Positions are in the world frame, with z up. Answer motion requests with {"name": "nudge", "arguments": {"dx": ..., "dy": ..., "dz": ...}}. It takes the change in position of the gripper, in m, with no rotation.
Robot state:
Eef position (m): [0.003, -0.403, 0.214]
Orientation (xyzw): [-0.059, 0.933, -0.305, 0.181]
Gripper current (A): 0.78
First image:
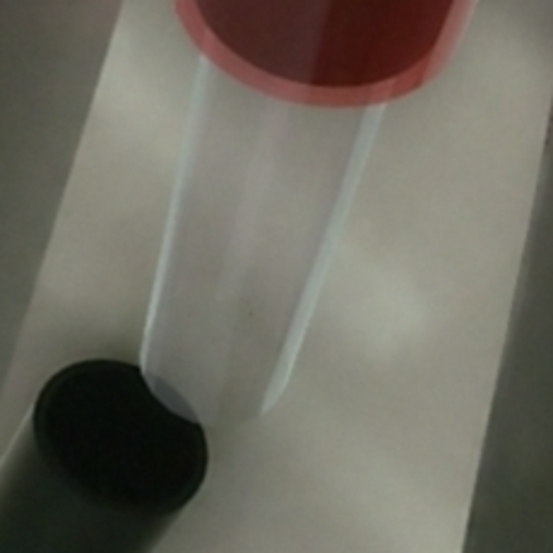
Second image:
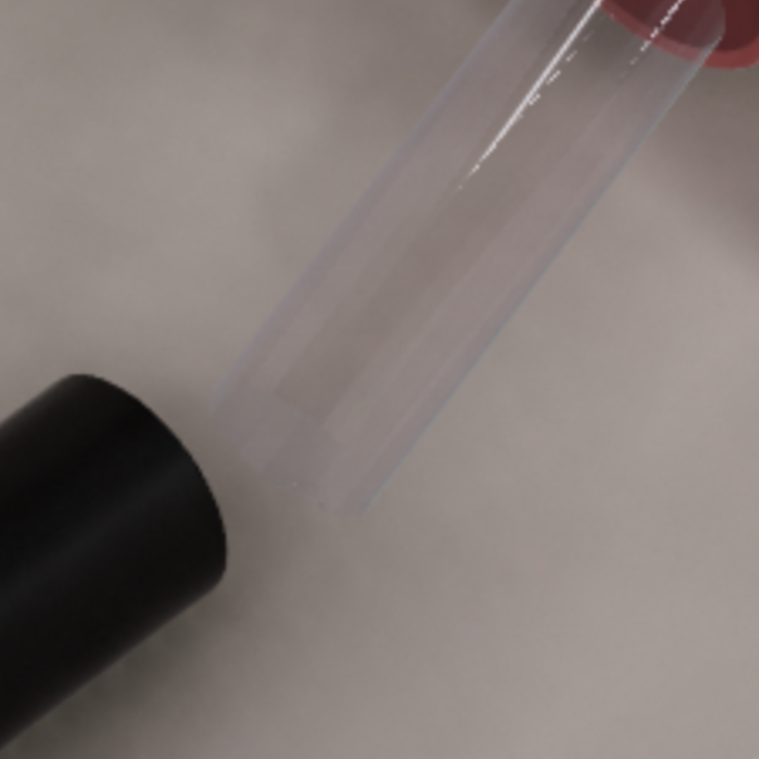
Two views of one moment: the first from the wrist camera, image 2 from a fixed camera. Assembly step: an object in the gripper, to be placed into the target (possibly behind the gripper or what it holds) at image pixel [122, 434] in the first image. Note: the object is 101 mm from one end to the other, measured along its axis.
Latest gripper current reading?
0.78 A
